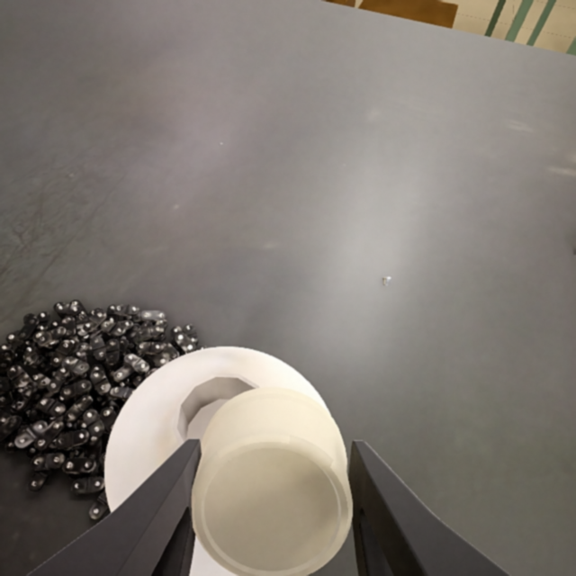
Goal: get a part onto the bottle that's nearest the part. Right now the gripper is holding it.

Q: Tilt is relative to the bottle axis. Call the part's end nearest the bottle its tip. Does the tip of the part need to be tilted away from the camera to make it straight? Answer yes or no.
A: no
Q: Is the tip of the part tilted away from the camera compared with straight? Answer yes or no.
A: yes
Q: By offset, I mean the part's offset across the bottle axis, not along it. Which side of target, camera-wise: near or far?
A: Near.
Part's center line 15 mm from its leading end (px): (272, 485)
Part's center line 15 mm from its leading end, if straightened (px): (275, 437)
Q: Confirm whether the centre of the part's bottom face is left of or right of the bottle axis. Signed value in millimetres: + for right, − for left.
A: 15
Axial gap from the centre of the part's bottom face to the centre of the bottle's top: 16 mm
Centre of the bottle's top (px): (222, 417)
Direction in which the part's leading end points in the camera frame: [-0.01, -0.13, 0.99]
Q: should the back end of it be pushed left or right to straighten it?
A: right
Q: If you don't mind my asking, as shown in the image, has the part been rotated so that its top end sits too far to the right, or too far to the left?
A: Its top end sits 6° too far to the left.
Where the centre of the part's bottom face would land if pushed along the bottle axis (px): (271, 467)
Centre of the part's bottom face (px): (273, 453)
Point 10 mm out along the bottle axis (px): (220, 406)
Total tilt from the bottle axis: 44°
